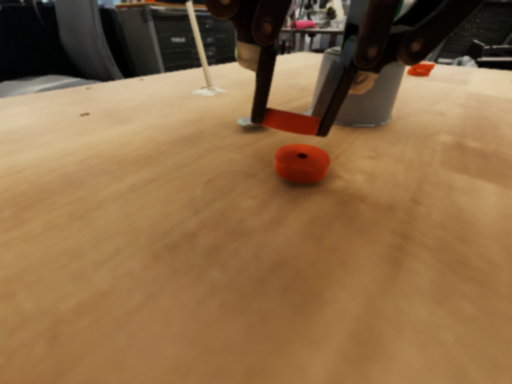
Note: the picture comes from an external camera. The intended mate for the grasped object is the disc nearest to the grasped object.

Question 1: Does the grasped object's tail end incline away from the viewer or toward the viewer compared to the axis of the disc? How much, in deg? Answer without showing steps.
19 deg away

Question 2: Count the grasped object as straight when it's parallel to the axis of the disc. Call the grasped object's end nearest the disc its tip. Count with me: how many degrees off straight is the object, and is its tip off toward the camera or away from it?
19 degrees, toward the camera.

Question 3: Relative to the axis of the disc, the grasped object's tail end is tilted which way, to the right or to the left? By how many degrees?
7 deg right

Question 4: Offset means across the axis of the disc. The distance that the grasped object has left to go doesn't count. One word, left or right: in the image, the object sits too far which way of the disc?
left

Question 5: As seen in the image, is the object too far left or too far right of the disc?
Too far left

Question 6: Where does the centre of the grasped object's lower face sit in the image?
(286, 129)

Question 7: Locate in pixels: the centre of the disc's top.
(302, 155)

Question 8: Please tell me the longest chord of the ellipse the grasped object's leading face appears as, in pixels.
60

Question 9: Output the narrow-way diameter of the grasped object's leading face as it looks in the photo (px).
5

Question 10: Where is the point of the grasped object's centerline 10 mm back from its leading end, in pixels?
(290, 112)

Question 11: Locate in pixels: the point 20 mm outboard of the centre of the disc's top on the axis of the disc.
(306, 126)

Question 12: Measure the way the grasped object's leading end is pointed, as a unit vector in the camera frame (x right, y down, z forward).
[-0.18, 0.91, 0.37]

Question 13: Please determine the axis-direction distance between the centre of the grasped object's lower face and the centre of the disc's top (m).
0.0175

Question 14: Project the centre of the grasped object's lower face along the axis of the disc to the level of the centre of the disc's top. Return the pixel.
(284, 154)

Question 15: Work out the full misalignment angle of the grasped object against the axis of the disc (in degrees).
20
